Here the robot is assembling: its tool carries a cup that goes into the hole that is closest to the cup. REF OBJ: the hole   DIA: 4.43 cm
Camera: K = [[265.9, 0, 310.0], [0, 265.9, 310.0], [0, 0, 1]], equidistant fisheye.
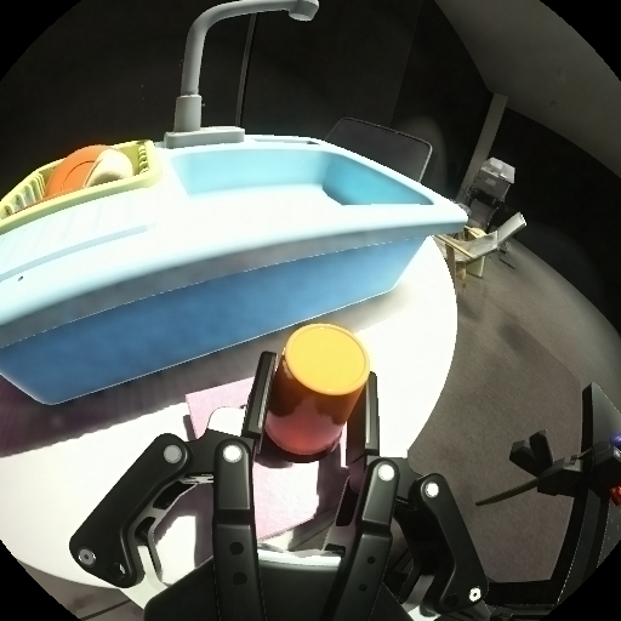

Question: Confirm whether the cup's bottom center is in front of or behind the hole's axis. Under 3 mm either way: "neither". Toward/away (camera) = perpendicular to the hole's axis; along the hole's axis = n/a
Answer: neither
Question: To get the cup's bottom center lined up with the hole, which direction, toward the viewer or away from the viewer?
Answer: Toward
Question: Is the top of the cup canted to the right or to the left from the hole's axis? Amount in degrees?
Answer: 1 deg right
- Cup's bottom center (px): (302, 416)
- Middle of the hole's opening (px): (300, 421)
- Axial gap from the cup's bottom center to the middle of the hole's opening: 1.3 mm
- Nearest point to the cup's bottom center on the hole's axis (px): (300, 420)
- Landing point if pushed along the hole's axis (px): (302, 417)
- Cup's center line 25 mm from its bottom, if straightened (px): (311, 394)
